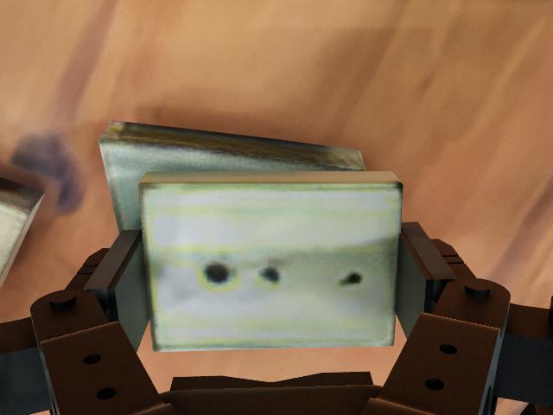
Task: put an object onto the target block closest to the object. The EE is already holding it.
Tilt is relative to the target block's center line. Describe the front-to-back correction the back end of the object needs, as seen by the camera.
Leaning away from the camera
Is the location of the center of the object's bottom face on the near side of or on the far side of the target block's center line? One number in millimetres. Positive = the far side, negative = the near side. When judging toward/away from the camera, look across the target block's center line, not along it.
4
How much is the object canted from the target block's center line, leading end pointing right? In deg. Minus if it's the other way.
1.2
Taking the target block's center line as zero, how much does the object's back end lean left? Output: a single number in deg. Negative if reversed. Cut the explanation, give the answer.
1.2
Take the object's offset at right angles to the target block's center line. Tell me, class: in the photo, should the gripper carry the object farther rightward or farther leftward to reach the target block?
It should carry it farther leftward.
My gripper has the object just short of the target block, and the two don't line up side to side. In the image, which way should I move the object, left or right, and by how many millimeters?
Left, 8 mm
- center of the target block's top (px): (241, 234)
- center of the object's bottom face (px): (270, 252)
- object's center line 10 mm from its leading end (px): (270, 269)
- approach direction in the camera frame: [-0.03, -0.41, 0.91]
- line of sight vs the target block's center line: 27.1 deg
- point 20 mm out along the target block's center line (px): (239, 272)
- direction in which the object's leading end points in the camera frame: [-0.01, -0.34, 0.94]
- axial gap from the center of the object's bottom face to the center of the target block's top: 3 mm
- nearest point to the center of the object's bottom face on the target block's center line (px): (240, 238)
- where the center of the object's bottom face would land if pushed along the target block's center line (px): (269, 248)
